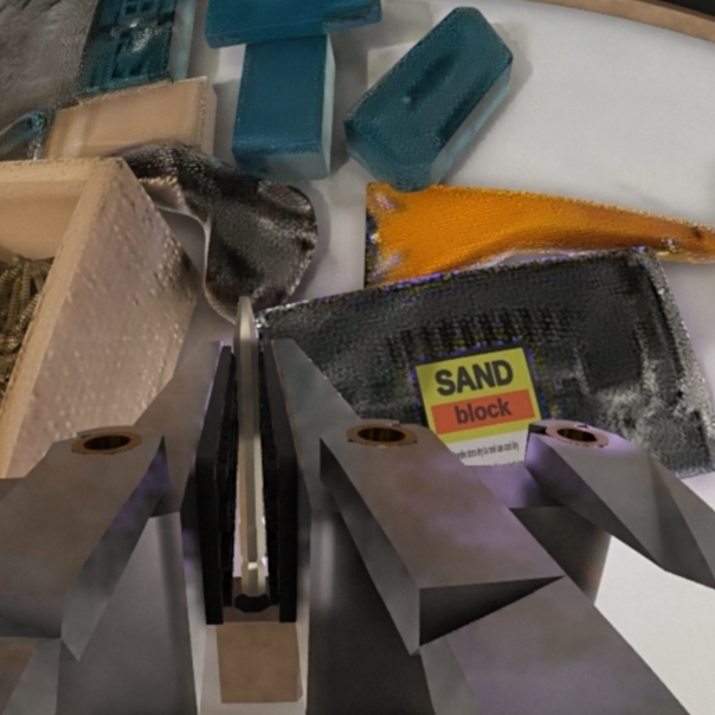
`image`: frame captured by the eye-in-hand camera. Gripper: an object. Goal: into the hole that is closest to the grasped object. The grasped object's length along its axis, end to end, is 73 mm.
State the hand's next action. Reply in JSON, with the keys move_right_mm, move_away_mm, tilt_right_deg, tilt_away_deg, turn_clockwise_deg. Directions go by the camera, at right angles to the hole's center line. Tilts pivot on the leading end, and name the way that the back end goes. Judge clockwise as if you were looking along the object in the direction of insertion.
{"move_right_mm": -0.4, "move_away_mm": -2.6, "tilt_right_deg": 0, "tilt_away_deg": 5, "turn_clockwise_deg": 0}
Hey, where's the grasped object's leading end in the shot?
(253, 589)
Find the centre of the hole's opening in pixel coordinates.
(252, 601)
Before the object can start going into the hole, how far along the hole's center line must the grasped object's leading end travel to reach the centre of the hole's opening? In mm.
2 mm
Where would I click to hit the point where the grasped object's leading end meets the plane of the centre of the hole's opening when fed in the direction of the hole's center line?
(253, 596)
